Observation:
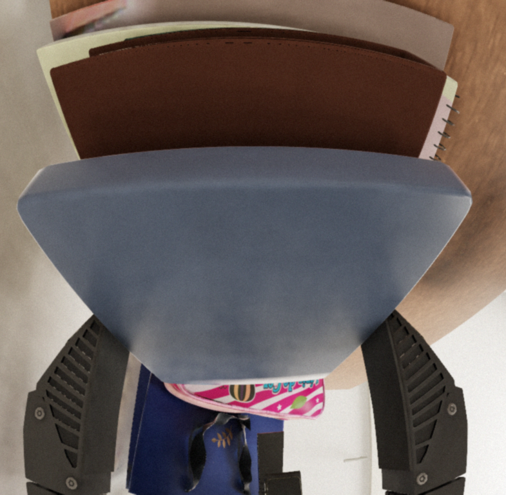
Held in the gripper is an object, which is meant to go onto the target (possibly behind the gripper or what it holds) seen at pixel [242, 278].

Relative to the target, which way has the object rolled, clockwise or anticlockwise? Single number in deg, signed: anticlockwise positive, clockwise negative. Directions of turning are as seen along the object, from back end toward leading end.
-1

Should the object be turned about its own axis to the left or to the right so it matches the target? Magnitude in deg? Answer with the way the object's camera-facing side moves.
Left, 1°

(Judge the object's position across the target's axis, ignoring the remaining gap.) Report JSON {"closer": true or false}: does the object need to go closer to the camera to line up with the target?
{"closer": false}

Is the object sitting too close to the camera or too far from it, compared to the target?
Too close

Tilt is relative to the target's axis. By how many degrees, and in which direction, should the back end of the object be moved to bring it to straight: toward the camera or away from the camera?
2°, away from the camera

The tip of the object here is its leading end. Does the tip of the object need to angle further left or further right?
Further right

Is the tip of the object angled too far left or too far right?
Too far left

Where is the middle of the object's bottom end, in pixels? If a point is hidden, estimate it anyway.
(245,315)

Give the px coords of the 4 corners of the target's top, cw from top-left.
(45,69), (451,73), (314,349), (174,340)

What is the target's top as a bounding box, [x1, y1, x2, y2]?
[45, 69, 451, 349]

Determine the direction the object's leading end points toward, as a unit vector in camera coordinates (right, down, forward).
[-0.02, -0.76, 0.65]

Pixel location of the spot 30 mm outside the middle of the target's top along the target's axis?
(237,341)

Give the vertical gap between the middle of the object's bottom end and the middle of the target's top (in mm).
20.1 mm

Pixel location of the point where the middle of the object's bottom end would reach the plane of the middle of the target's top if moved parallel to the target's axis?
(248,274)

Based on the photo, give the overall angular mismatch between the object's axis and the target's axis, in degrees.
6°
